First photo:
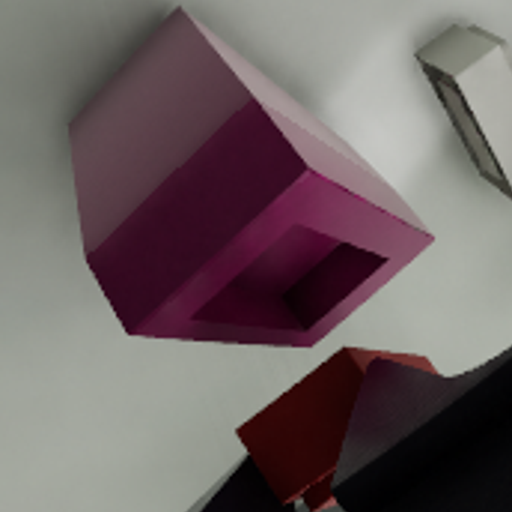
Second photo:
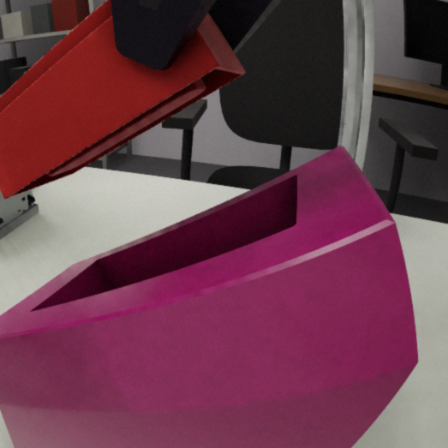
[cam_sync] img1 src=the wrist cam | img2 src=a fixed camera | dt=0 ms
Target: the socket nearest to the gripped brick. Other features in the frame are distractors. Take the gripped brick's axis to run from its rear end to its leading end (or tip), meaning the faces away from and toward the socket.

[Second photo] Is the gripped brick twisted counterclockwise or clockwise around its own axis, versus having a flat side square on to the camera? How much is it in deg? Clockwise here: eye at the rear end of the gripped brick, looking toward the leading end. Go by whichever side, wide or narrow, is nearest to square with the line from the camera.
28 degrees clockwise
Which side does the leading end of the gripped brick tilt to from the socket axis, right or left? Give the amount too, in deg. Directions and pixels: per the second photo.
2 degrees left
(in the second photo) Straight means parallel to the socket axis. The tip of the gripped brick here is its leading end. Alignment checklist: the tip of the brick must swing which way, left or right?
right
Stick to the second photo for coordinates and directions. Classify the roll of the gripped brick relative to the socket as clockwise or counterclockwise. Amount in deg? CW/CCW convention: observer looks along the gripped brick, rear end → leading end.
1 degree clockwise
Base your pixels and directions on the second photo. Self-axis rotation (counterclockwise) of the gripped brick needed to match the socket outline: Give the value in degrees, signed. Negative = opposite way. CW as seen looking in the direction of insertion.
1
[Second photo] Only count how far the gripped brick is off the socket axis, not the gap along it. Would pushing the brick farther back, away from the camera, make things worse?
Yes
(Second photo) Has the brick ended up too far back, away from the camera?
Yes
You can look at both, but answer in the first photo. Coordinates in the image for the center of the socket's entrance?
(301, 286)
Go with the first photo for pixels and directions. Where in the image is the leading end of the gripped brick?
(342, 389)
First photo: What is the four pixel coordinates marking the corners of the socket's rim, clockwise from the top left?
(187, 319), (295, 222), (389, 258), (306, 331)
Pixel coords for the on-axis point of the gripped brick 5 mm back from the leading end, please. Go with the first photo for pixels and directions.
(353, 406)
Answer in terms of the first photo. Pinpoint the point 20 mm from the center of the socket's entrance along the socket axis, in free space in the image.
(346, 347)
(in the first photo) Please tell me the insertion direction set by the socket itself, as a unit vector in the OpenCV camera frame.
[-0.58, -0.67, 0.47]
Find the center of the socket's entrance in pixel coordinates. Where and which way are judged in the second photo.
(163, 249)
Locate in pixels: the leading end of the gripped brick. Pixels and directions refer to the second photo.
(123, 136)
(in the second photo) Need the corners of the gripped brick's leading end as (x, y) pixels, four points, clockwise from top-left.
(3, 199), (218, 65), (246, 72), (72, 174)
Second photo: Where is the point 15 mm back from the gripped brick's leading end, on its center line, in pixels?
(94, 84)
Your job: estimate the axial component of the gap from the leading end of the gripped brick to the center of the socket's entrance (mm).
27.8
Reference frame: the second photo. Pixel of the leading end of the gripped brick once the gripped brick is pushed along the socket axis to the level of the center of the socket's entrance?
(176, 237)
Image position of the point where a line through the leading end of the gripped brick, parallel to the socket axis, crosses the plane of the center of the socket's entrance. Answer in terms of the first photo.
(280, 303)
